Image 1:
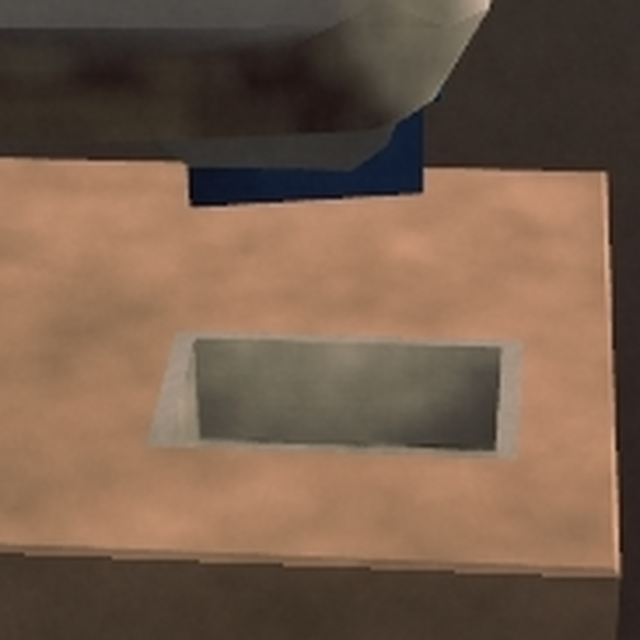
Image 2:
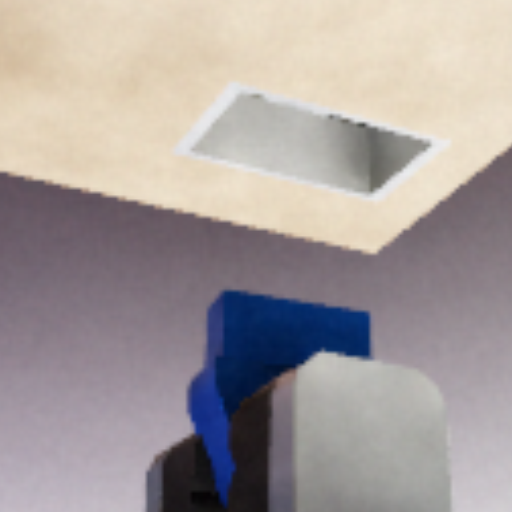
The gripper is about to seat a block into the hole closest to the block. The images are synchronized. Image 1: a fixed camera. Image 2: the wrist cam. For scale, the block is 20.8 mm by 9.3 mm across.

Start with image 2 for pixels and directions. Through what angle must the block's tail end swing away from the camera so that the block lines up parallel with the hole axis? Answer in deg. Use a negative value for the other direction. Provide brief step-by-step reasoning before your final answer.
Leading end at (288, 311)
10 mm back along its center line: (288, 393)
If it were straight, that would be at (290, 393)
The difference has a component of 0.3 px towards the camera
At about 2.97 px/mm, that's 0.3 / 2.97 = 0.1 mm
Its tail end leans asin(0.1 / 10) = 1° that way, so its leading end points away from the camera
Answer: 1
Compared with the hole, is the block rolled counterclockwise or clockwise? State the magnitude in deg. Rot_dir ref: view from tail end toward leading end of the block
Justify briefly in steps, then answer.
Across its leading end, its midline runs from (214, 299) to (360, 322)
Matched to the hole, that would run from (217, 296) to (355, 325)
So it's rolled about 7° counterclockwise
Answer: 7° counterclockwise
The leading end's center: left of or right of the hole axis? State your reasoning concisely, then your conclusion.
Leading end at (288, 311), hole at (310, 147)
Gap along the axis ≈ 21.1 mm
Pushed straight in, it lands at (286, 150)
Its miss has a component of 24.7 px left
Scale that way ≈ 8.26 px/mm
Offset = 24.7 / 8.26 = 3.0 mm
Answer: left
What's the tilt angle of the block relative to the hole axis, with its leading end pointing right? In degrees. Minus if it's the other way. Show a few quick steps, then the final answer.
Leading end at (288, 311)
10 mm back along its center line: (288, 393)
If it were straight, that would be at (290, 393)
The difference has a component of 1.9 px left
At about 8.89 px/mm, that's 1.9 / 8.89 = 0.2 mm
Its tail end leans asin(0.2 / 10) = 1° that way, so its leading end points right
Answer: 1
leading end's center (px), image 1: (305, 179)
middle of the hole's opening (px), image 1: (339, 392)
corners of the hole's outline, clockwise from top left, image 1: (188, 337), (501, 347), (499, 451), (170, 439)
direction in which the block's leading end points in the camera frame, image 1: [0.07, 0.82, 0.57]
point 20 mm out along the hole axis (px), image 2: (314, 300)
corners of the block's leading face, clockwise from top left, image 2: (222, 288), (370, 311), (349, 332), (206, 310)
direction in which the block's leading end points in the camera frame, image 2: [0.01, -0.94, 0.34]
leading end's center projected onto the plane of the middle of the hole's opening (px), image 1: (307, 404)
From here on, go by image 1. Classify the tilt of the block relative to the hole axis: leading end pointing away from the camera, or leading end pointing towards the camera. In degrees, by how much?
0°
